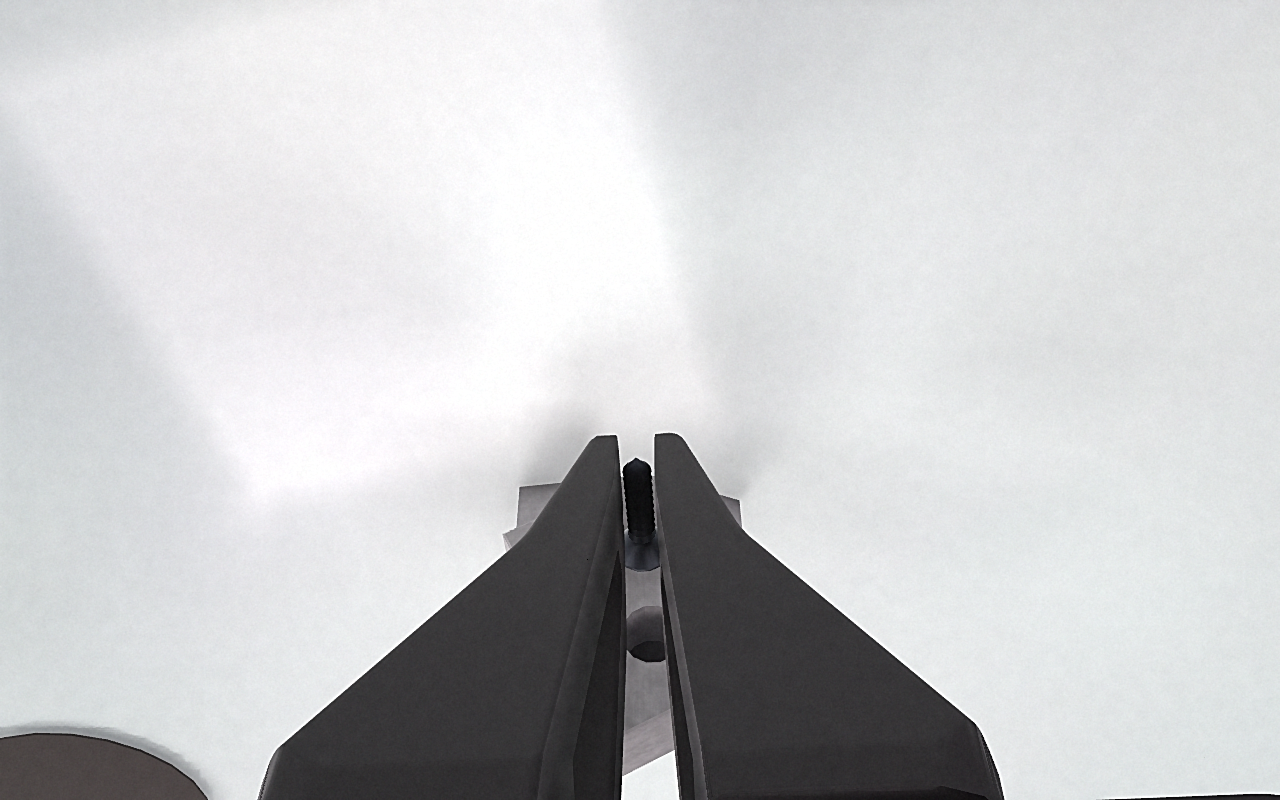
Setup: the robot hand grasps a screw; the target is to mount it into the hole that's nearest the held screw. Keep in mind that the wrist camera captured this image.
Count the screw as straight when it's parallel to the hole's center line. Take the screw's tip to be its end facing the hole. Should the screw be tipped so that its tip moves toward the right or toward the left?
Its tip should move toward the left.

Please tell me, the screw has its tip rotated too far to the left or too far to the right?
Too far to the right.

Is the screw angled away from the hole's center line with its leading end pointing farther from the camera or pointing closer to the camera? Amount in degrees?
Closer, 6°

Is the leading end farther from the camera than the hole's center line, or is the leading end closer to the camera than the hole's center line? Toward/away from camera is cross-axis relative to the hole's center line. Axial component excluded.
Farther
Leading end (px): (643, 549)
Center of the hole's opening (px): (652, 633)
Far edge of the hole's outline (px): (651, 605)
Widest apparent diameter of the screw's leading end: 55 px
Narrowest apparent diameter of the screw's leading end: 44 px
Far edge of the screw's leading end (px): (642, 526)
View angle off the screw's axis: 35°
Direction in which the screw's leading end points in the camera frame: [0.05, 0.66, 0.75]
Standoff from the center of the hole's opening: 17 mm
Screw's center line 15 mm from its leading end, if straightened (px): (641, 488)
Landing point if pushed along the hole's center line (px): (645, 606)
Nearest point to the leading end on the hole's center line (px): (651, 577)
